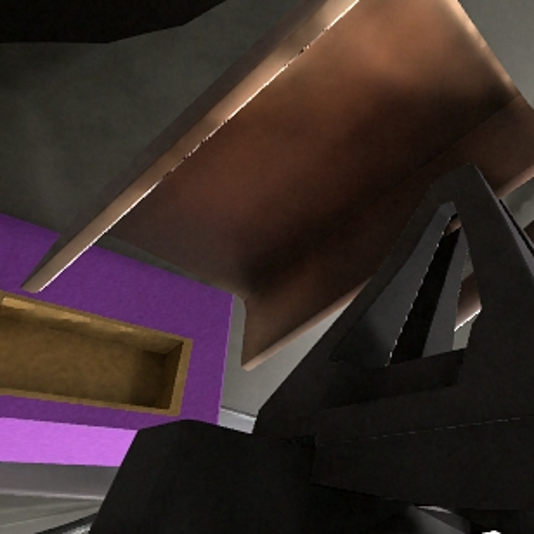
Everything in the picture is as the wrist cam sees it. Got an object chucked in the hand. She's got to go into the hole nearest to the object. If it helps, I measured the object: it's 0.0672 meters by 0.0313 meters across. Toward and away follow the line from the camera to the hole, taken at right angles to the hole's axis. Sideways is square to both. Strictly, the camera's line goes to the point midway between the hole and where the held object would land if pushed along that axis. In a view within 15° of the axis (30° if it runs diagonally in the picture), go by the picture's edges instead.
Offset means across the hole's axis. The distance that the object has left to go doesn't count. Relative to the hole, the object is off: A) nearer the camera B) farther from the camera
A
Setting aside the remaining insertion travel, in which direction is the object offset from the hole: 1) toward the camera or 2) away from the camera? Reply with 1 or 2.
1
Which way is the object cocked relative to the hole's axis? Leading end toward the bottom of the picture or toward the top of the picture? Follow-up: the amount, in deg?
up, 1°
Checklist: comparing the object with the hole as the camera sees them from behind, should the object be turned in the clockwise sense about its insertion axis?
No
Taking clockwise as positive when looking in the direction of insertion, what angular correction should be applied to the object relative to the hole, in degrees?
-6°
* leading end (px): [170, 294]
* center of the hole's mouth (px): [92, 357]
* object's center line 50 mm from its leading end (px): [276, 208]
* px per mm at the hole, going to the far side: 2.8
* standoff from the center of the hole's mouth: 67.8 mm
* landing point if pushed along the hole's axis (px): [54, 392]
